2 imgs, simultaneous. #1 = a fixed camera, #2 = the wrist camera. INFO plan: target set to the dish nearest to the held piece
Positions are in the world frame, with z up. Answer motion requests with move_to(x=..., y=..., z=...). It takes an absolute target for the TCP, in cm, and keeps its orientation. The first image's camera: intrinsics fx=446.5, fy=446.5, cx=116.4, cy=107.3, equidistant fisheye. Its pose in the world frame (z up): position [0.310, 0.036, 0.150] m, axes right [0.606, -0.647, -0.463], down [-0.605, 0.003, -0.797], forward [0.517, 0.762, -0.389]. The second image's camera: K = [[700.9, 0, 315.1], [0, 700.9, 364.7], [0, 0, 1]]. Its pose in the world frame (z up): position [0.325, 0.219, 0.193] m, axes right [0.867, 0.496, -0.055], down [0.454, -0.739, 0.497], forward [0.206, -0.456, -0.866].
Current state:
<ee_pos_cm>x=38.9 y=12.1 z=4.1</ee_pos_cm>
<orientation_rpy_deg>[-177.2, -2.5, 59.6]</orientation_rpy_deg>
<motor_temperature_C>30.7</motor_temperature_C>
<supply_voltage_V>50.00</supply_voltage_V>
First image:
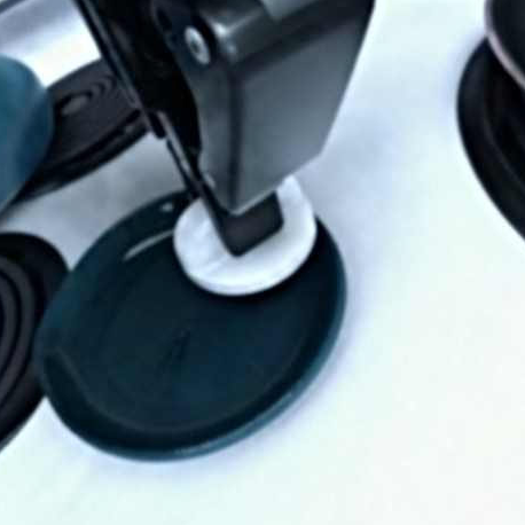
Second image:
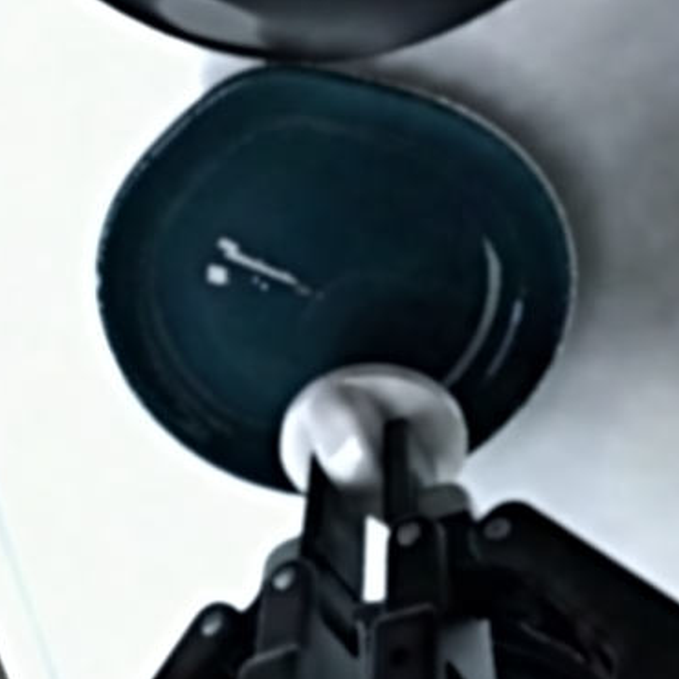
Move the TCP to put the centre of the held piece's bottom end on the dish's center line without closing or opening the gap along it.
move_to(x=36.2, y=14.2, z=4.1)

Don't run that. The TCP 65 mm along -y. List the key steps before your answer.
Now at x=38.9 y=12.1 z=4.1
Move by x=0.0 y=-6.5 z=0.0
x: 38.9 + 0.0 = 38.9
y: 12.1 - 6.5 = 5.6
z: 4.1 + 0.0 = 4.1
Answer: move_to(x=38.9, y=5.6, z=4.1)
